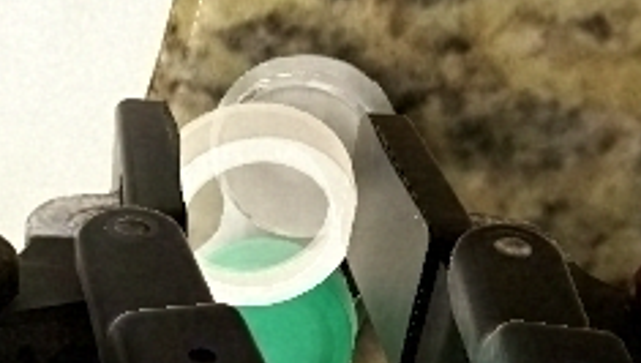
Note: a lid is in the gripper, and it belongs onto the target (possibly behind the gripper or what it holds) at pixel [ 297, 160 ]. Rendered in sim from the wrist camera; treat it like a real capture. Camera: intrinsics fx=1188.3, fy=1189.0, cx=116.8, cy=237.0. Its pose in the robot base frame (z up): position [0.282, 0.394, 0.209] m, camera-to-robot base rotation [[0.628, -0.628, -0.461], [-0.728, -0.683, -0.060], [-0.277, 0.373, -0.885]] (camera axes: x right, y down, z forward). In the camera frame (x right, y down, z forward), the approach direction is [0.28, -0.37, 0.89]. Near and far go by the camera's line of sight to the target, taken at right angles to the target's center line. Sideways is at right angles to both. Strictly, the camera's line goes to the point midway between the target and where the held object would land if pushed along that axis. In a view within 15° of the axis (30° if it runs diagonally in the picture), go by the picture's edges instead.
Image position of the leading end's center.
[249, 194]

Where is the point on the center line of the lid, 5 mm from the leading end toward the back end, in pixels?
[253, 212]

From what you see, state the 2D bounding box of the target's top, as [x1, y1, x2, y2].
[215, 78, 383, 238]

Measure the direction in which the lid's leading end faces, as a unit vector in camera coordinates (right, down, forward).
[-0.03, -0.57, 0.82]

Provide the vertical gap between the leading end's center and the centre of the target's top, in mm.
14 mm

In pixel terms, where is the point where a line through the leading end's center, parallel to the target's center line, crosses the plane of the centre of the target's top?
[264, 164]

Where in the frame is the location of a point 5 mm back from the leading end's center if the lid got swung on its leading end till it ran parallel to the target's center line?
[243, 206]

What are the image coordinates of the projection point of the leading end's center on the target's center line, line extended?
[284, 190]

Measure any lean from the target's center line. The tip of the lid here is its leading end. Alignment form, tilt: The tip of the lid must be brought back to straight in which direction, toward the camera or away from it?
The tip must be brought back 5° away from the camera.

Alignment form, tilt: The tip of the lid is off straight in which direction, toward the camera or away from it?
The tip is off straight by 5° toward the camera.

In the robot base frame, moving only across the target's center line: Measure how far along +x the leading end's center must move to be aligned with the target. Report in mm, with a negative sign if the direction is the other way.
+4

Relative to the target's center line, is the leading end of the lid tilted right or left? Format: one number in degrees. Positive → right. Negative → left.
-21

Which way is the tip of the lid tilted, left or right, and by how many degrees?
Left, 21 degrees

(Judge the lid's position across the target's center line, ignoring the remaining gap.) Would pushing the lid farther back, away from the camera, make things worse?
Yes

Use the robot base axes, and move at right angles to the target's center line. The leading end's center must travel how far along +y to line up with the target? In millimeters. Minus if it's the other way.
-3

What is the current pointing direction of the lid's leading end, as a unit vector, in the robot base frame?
[-0.04, 0.36, -0.93]

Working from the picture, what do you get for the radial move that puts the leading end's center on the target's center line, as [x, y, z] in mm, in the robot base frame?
[4.4, -3.2, 0.0]

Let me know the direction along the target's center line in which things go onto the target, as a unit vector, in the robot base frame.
[0.00, 0.00, -1.00]
